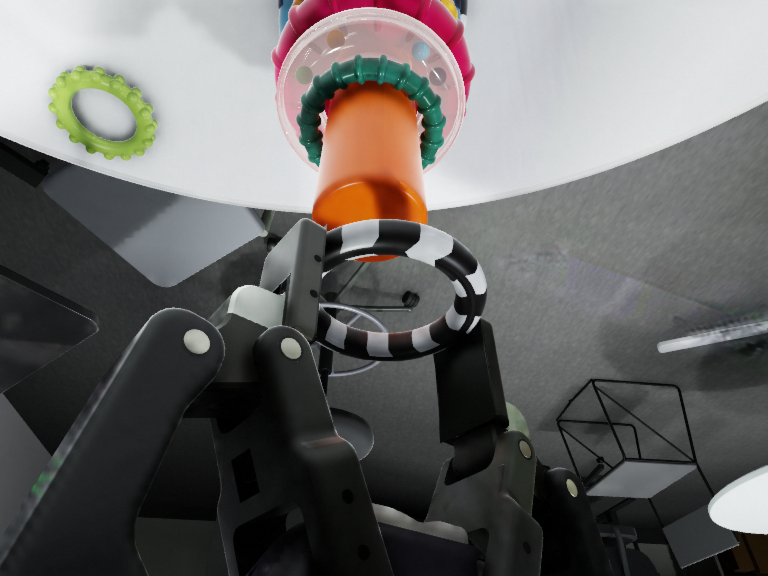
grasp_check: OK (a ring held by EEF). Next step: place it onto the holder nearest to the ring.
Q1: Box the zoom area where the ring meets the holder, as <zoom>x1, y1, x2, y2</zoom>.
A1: <zoom>250, 120, 520, 390</zoom>
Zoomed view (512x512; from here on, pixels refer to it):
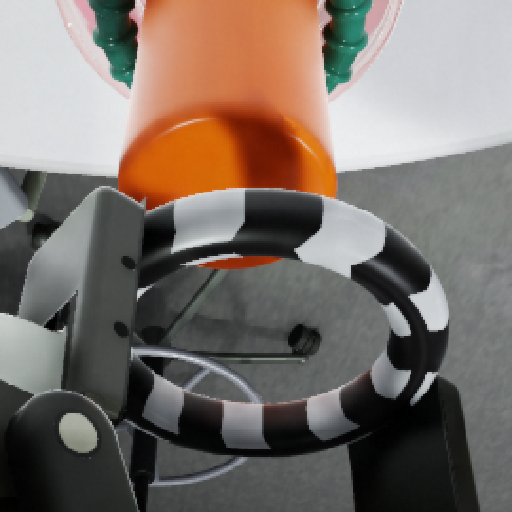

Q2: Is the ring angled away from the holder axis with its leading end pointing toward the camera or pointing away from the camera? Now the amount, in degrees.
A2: 0 deg

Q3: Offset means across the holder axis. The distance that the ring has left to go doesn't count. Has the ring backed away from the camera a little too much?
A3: No

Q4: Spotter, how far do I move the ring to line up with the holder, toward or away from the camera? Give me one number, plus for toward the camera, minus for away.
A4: -1.7 mm
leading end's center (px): (257, 313)
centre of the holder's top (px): (226, 202)
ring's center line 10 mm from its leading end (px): (256, 361)
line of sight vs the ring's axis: 49 deg
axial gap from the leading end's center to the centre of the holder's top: 28.2 mm
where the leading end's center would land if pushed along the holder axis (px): (256, 195)
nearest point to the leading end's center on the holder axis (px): (223, 319)
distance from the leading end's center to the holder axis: 5.7 mm
